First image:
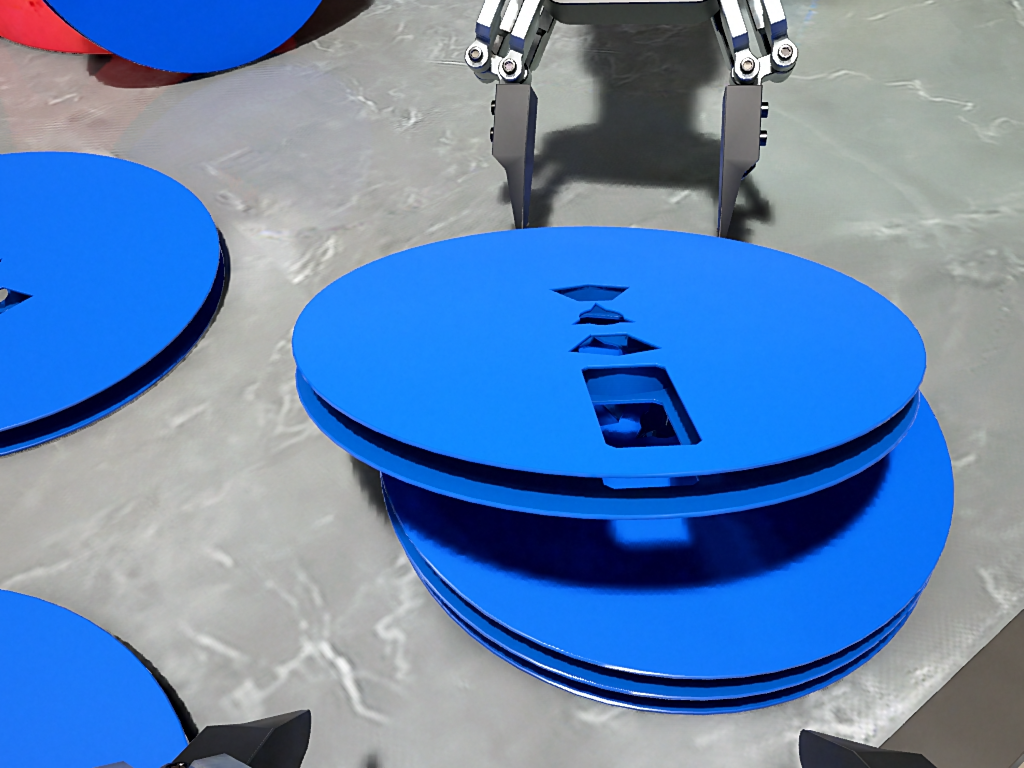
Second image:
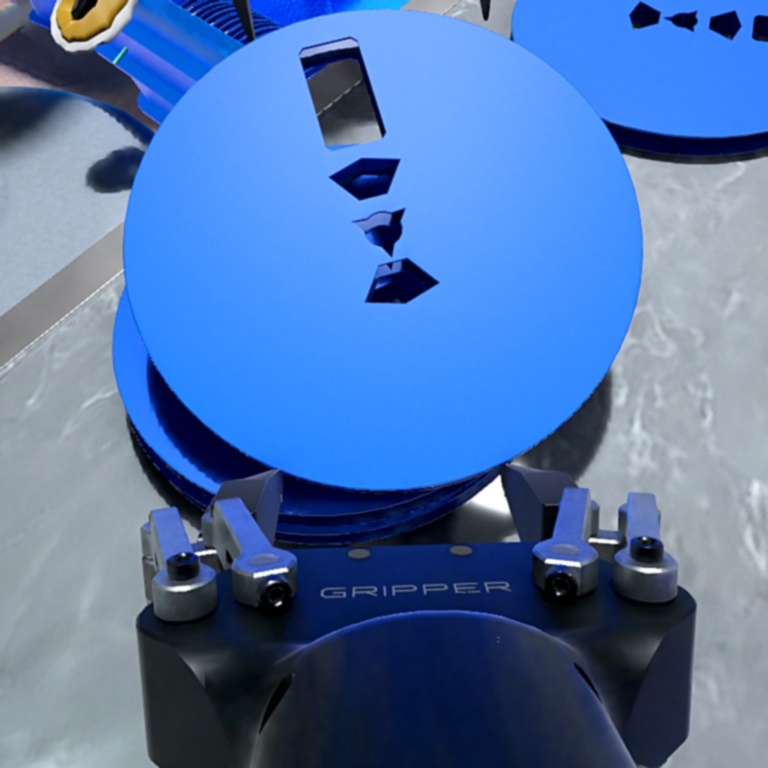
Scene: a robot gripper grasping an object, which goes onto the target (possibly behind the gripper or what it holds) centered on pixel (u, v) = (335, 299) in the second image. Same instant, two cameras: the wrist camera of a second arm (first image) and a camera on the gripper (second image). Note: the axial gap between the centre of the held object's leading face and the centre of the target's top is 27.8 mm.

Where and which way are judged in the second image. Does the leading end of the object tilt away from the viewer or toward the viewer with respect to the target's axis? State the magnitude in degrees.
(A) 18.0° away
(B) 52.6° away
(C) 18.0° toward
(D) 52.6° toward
A
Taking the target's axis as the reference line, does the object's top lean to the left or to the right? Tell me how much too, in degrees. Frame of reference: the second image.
Right, 1.9°
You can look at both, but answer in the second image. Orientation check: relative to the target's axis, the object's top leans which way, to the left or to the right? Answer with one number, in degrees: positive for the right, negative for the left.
1.9
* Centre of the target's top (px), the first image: (660, 422)
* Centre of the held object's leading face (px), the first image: (600, 352)
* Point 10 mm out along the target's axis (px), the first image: (664, 400)
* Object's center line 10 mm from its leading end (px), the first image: (601, 321)
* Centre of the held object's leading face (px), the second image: (383, 243)
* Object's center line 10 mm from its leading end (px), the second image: (383, 231)
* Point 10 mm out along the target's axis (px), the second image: (331, 283)
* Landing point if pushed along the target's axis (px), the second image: (389, 291)
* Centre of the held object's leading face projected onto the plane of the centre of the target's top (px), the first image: (593, 417)
